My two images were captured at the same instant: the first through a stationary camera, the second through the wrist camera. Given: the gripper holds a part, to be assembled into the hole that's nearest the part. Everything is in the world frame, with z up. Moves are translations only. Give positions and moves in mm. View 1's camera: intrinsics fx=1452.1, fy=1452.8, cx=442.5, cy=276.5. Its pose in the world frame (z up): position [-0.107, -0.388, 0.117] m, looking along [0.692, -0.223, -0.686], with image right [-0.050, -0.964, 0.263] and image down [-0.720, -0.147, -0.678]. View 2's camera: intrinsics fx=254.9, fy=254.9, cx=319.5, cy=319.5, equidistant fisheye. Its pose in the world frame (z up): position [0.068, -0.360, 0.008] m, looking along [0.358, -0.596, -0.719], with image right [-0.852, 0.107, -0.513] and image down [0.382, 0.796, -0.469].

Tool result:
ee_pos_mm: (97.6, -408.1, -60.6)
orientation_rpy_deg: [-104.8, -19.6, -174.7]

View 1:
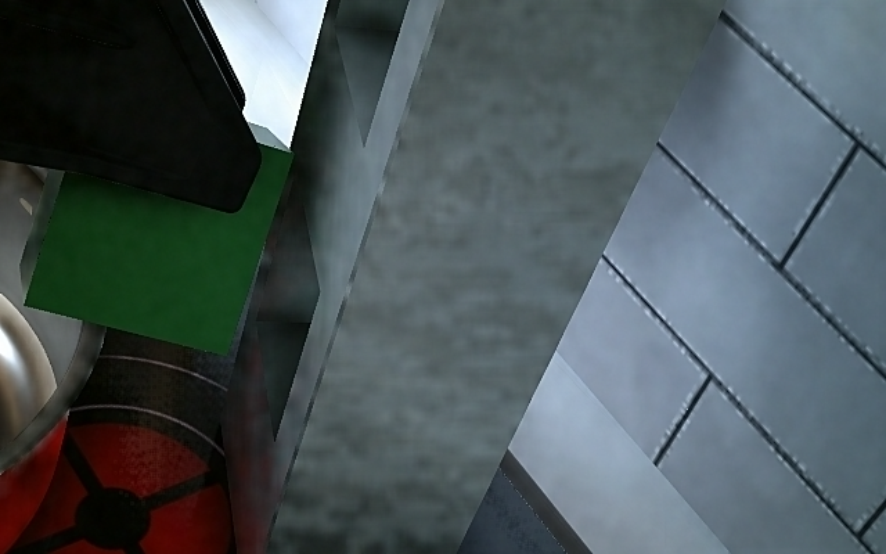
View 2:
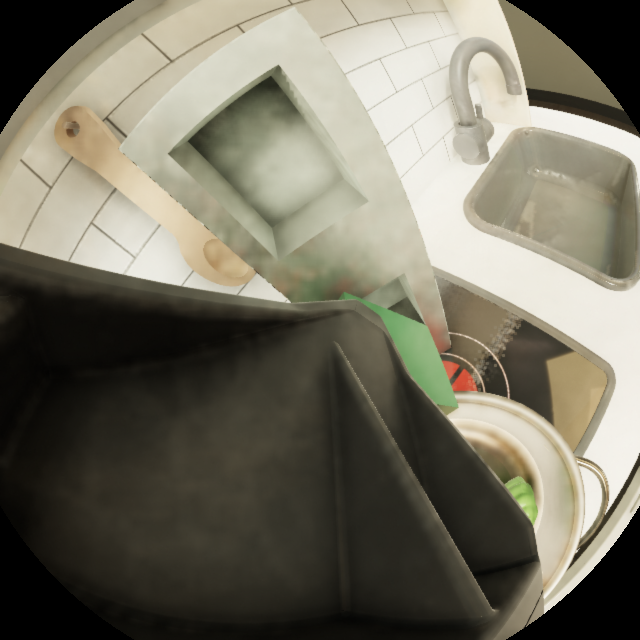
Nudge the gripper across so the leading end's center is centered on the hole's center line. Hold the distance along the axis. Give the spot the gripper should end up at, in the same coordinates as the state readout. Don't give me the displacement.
(90.3, -409.2, -71.6)
